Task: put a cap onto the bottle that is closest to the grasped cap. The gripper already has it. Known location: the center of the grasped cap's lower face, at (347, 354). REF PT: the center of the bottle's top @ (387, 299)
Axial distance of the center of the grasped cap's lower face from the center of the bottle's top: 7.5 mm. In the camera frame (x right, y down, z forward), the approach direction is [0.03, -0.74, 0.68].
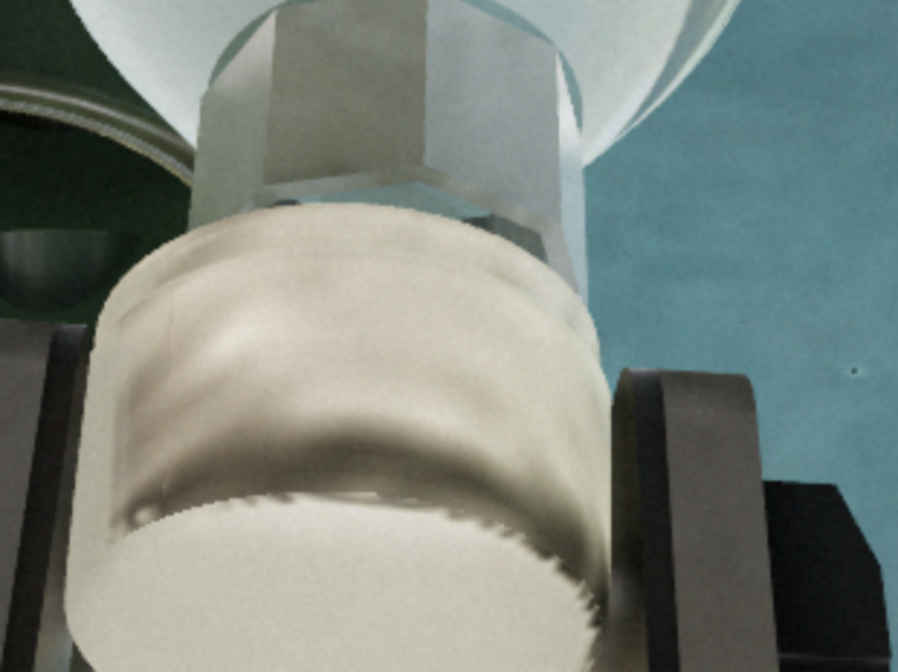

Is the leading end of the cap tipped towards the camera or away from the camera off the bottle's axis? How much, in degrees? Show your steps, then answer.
If it were straight, the cap would be seen about 53° from end-on
It's seen about 55° from end-on
Its tail end leans 55 - 53 = 2° away from the camera, so its leading end points towards the camera
Answer: towards, 2°
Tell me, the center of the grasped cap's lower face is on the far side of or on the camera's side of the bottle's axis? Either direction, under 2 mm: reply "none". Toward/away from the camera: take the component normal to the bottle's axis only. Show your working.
Leading end at (347, 354), bottle at (387, 299)
Gap along the axis ≈ 7.5 mm
Pushed straight on, it lands at (352, 257)
Its miss has a component of 40.8 px towards the camera
Scale that way ≈ 10.17 px/mm
Offset = 40.8 / 10.17 = 4.0 mm
Answer: camera's side
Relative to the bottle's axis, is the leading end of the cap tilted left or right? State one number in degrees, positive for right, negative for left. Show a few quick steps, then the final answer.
Leading end at (347, 354)
10 mm back along its center line: (341, 499)
If it were straight, that would be at (340, 494)
The difference has a component of 1.5 px right
At about 17.55 px/mm, that's 1.5 / 17.55 = 0.1 mm
Its tail end leans asin(0.1 / 10) = 1° that way, so its leading end points left
Answer: -1
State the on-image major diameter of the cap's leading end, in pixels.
504 px
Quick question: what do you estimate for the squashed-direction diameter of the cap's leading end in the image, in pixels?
288 px
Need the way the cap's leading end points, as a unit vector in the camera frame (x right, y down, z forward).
[0.02, -0.77, 0.64]
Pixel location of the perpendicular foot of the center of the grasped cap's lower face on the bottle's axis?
(383, 396)
